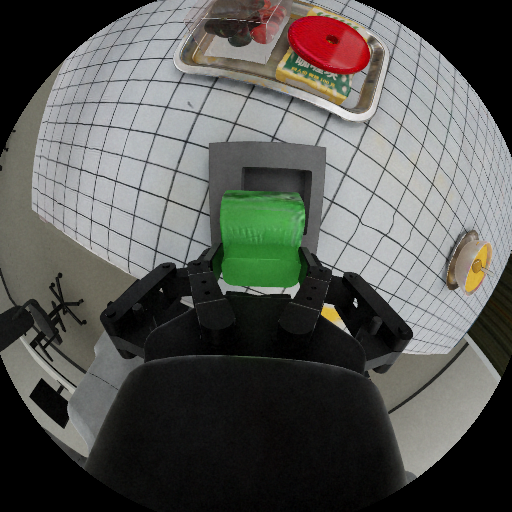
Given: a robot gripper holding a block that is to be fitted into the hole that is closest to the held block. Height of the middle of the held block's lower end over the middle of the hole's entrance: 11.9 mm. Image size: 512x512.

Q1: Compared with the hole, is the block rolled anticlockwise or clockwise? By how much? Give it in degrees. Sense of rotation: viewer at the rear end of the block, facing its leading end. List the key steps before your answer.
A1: Across its leading end, its midline runs from [227, 221] to [294, 224]
Matched to the hole, that would run from [227, 221] to [294, 223]
So it's rolled about 0°
Final answer: 0 degrees

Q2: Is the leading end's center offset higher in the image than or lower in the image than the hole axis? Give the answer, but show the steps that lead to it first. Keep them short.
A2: Leading end at [260, 222], hole at [276, 202]
Gap along the axis ≈ 11.9 mm
Pushed straight in, it lands at [261, 219]
Its miss has a component of 17.8 px toward the bottom of the picture
Scale that way ≈ 0.99 px/mm
Offset = 17.8 / 0.99 = 18.0 mm
Final answer: lower

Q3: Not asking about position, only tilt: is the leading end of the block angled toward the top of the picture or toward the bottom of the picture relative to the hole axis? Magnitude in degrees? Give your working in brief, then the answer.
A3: Leading end at [260, 222]
50 mm back along its center line: [259, 253]
If it were straight, that would be at [260, 239]
The difference has a component of 15.1 px toward the bottom of the picture
At about 1.33 px/mm, that's 15.1 / 1.33 = 11.4 mm
Its rear end leans asin(11.4 / 50) = 13° that way, so its leading end points toward the top of the picture
Final answer: up, 13 degrees
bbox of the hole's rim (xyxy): [240, 166, 312, 236]
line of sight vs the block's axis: 27 degrees
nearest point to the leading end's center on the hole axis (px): [276, 203]
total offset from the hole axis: 23.1 mm
